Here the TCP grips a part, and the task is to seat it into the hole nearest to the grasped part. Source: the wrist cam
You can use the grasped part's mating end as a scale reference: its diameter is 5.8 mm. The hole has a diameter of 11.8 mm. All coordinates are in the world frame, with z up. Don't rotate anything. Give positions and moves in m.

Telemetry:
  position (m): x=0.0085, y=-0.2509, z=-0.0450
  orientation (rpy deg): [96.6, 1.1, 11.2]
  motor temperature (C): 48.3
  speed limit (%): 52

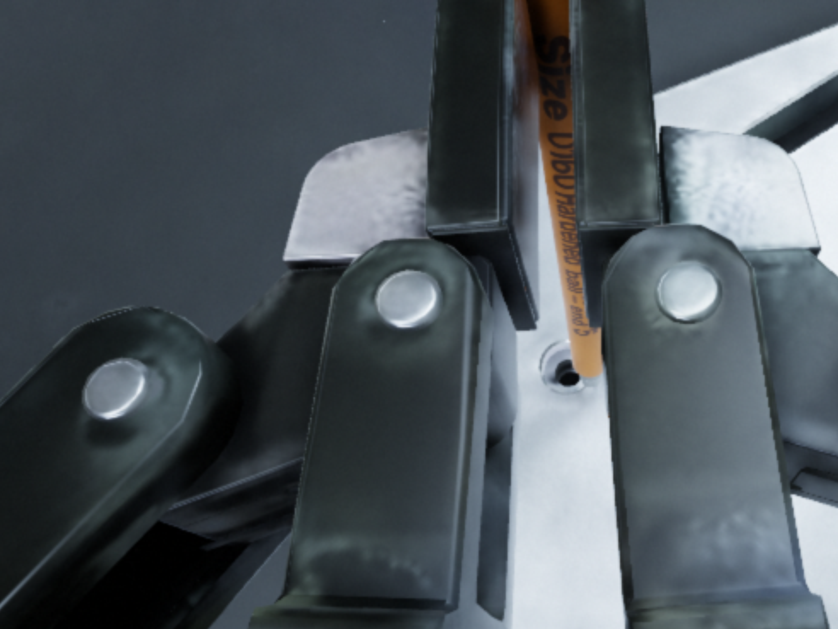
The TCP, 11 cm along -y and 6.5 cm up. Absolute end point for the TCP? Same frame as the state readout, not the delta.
x=0.0085, y=-0.3609, z=0.0200
